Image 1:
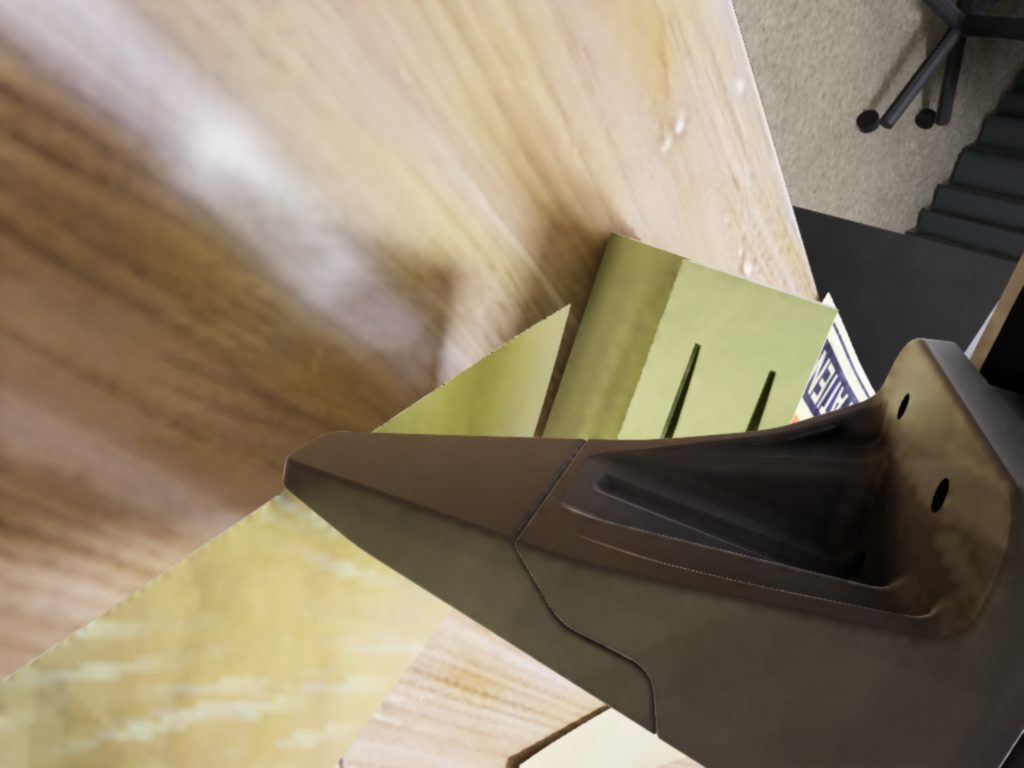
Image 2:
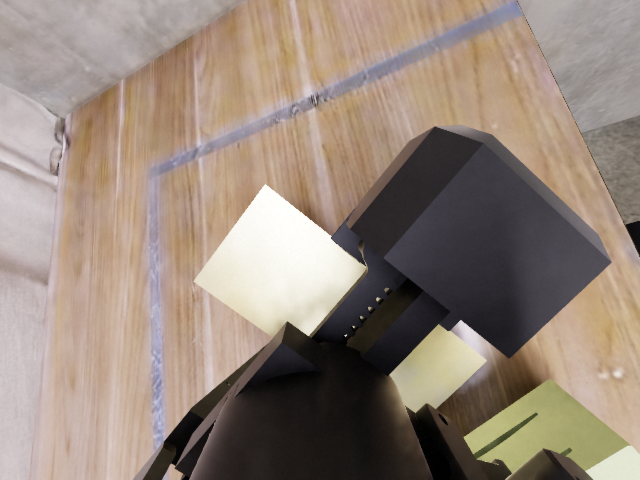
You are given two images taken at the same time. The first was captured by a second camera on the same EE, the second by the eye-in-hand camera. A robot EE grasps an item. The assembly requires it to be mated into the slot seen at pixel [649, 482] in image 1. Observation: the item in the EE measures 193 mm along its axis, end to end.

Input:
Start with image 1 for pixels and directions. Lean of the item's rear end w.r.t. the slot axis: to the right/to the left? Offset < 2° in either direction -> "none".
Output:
none
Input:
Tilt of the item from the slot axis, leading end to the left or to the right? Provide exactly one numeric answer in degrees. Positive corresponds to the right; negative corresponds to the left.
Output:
-1
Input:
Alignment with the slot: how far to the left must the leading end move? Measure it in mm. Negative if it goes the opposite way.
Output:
-32.7
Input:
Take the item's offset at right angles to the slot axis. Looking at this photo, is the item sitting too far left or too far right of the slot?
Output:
It's sitting too far left.
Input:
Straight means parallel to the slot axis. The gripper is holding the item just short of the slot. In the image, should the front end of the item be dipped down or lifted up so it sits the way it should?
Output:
down
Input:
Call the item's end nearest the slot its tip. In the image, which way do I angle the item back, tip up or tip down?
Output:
Tip down
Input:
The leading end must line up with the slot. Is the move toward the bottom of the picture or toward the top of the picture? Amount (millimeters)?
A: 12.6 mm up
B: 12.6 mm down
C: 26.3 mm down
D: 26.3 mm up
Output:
B
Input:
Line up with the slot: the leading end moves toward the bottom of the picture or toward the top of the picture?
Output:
Down
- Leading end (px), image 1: (532, 435)
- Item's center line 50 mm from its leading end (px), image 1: (464, 508)
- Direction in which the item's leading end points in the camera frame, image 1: [0.33, -0.27, 0.90]
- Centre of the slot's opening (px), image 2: (478, 454)
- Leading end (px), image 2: (446, 398)
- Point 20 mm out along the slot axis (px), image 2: (456, 432)
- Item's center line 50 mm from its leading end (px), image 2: (395, 360)
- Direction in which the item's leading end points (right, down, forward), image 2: [0.78, 0.61, 0.11]
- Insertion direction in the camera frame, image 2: [0.69, 0.72, 0.07]
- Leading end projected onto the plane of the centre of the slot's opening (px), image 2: (452, 405)
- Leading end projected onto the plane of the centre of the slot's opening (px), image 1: (539, 431)
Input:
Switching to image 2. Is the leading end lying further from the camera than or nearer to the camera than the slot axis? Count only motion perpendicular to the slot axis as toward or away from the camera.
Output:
Further
